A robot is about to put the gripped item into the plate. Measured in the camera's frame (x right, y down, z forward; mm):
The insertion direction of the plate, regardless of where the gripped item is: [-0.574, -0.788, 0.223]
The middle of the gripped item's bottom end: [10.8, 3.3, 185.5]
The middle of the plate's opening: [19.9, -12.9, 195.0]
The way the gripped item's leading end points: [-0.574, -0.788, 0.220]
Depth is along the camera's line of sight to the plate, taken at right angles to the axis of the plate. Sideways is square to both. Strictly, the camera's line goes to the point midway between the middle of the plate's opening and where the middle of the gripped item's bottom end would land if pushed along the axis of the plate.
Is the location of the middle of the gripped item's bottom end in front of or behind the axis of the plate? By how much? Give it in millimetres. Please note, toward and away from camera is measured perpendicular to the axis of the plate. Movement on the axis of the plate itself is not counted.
9 mm in front
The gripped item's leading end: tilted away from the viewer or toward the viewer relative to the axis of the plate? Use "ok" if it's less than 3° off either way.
ok
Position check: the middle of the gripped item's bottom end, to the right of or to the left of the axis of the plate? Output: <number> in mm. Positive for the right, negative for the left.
-16
